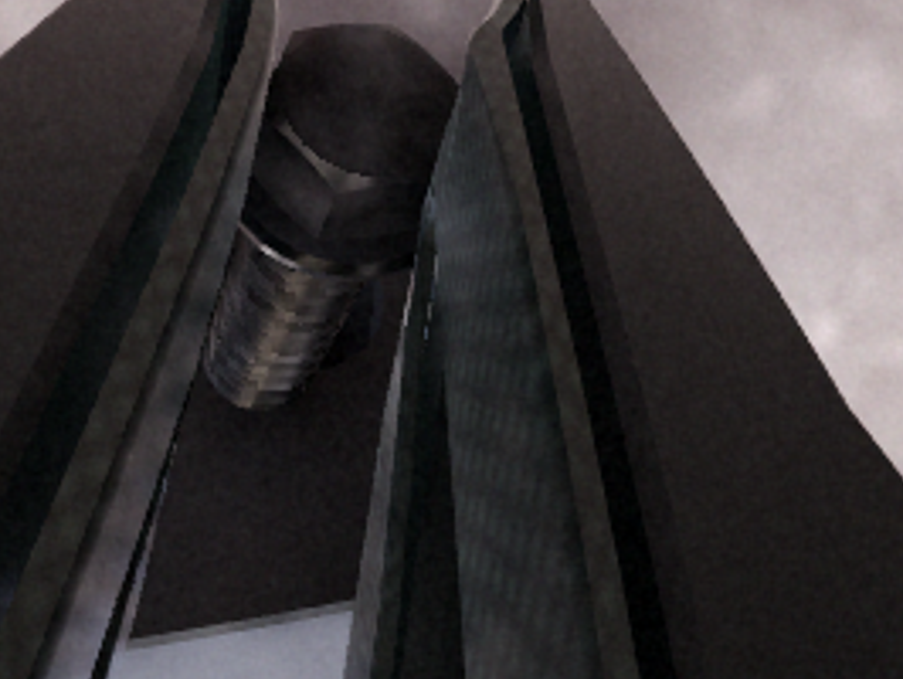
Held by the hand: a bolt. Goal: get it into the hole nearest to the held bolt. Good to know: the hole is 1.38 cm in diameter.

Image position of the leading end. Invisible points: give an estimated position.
(259, 358)
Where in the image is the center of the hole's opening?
(295, 299)
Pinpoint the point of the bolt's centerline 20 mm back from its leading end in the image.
(314, 228)
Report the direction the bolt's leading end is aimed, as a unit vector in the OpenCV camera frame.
[-0.15, 0.50, 0.85]
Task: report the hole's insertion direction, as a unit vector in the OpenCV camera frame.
[0.02, 0.66, 0.75]
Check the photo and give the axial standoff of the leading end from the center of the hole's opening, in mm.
1.7
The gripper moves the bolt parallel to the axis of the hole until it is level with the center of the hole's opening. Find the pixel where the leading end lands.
(259, 371)
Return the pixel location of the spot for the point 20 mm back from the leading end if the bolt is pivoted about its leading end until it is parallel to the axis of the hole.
(258, 176)
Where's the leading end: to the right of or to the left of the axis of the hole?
Left
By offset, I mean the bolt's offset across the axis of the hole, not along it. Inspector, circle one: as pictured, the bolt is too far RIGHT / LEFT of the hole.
Left
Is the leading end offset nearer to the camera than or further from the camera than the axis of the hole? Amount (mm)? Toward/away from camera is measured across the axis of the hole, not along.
6.9 mm nearer
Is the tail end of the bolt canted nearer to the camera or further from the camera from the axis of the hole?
Nearer
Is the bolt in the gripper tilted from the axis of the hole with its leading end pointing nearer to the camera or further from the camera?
Further
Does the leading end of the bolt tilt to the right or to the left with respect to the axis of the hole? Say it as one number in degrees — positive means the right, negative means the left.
-10
